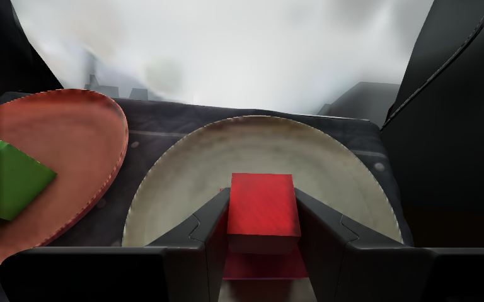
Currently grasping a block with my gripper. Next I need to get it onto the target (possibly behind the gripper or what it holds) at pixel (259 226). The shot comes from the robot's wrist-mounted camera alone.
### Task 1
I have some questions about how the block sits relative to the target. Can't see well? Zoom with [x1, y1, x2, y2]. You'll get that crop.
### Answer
[140, 92, 350, 302]
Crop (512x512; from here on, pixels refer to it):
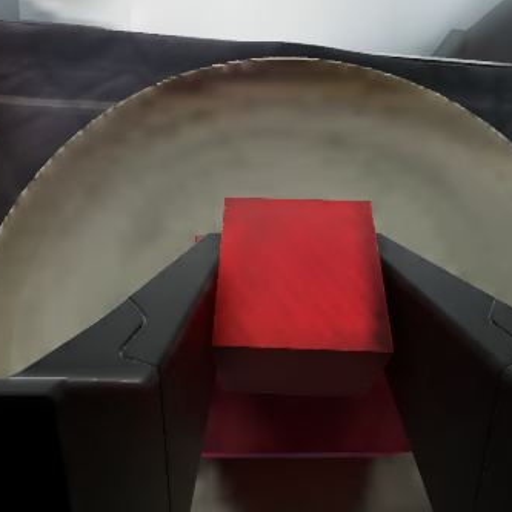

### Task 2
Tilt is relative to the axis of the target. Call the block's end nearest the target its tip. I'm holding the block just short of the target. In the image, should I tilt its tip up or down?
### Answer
Up

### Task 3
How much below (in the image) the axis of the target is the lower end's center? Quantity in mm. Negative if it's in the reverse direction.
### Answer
0.3

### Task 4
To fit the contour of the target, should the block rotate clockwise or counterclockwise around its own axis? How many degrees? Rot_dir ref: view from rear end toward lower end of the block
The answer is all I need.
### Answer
counterclockwise, 2°

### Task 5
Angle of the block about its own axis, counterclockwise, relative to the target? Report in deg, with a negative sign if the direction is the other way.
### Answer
-2

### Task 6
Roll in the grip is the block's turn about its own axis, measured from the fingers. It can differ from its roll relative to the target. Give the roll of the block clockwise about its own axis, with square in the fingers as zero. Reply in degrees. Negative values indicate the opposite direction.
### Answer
2
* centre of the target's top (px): (291, 328)
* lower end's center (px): (291, 325)
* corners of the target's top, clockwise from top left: (194, 232), (379, 229), (417, 453), (180, 454)
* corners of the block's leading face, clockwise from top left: (231, 264), (349, 268), (363, 399), (221, 393)
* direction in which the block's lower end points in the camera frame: [0.01, 0.66, 0.75]
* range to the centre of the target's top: 12.3 cm

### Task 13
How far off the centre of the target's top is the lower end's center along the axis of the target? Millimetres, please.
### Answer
Unclear when looking along the axis: about 1 to 14 mm. A side view would settle it.
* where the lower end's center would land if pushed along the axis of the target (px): (290, 330)
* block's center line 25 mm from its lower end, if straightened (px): (296, 293)
